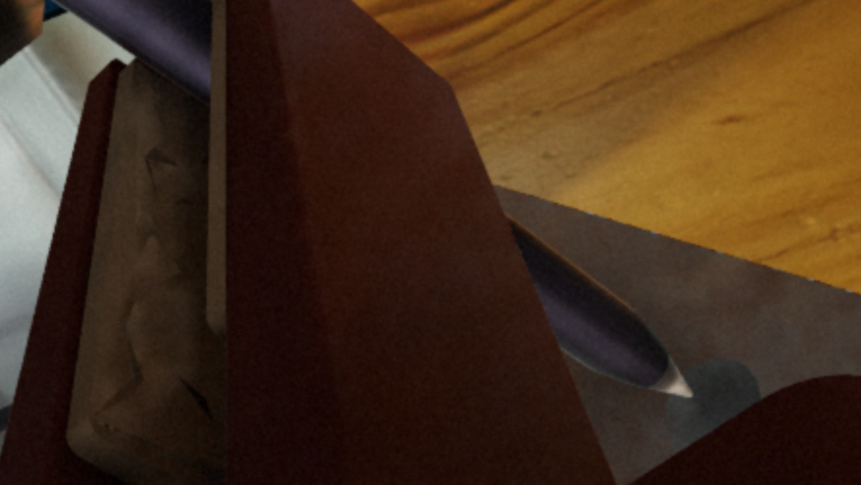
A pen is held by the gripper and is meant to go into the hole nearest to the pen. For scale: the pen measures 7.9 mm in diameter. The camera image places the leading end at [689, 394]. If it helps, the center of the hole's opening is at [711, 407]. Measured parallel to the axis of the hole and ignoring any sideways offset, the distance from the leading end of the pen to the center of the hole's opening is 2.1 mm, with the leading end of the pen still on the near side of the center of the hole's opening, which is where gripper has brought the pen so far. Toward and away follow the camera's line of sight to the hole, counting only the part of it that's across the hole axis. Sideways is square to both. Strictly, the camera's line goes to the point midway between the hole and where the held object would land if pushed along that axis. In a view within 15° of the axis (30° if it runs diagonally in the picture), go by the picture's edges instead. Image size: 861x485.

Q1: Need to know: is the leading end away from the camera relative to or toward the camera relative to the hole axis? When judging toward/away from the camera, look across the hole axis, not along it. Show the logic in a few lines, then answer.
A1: Leading end at [689, 394], hole at [711, 407]
Gap along the axis ≈ 2.1 mm
Pushed straight in, it lands at [699, 402]
Its miss has a component of 12.4 px away from the camera
Scale that way ≈ 6.98 px/mm
Offset = 12.4 / 6.98 = 1.8 mm
=> away

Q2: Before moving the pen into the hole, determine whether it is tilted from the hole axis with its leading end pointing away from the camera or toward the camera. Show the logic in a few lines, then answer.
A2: Leading end at [689, 394]
50 mm back along its center line: [401, 188]
If it were straight, that would be at [399, 160]
The difference has a component of 17.8 px toward the camera
At about 5.48 px/mm, that's 17.8 / 5.48 = 3.2 mm
Its rear end leans asin(3.2 / 50) = 4° that way, so its leading end points away from the camera
=> away

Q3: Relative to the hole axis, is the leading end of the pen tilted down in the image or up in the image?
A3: up
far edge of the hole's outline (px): [678, 381]
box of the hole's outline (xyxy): [665, 358, 759, 458]
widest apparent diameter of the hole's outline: 106 px
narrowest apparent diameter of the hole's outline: 86 px
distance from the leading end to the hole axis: 1.8 mm
